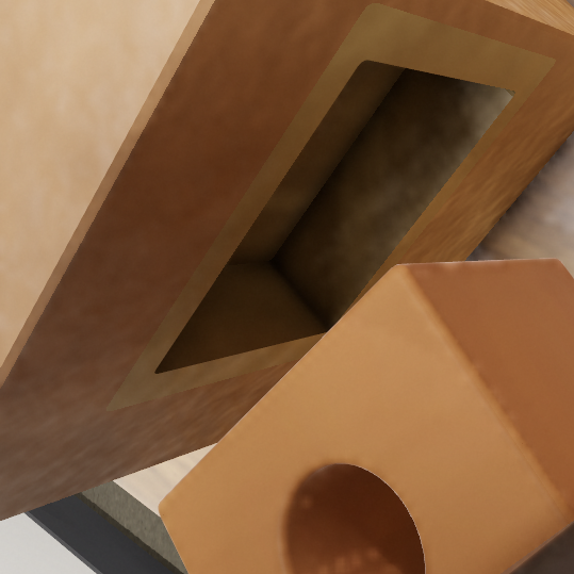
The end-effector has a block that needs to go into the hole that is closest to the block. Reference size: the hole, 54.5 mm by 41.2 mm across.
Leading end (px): [361, 375]
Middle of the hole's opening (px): [342, 227]
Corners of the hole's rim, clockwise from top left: [362, 58], [517, 91], [330, 331], [152, 375]
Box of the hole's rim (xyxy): [152, 58, 517, 375]
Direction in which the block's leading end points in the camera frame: [-0.53, -0.79, 0.32]
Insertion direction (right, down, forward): [-0.63, -0.71, 0.31]
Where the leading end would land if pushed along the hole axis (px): [281, 279]
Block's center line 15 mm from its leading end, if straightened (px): [430, 458]
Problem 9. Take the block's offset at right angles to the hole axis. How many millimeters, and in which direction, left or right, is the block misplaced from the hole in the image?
11.8 mm, left
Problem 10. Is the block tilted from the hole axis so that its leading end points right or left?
Right
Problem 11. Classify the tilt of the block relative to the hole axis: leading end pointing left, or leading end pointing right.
Right
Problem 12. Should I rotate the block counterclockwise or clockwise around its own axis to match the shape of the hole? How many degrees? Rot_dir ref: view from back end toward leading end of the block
0 degrees
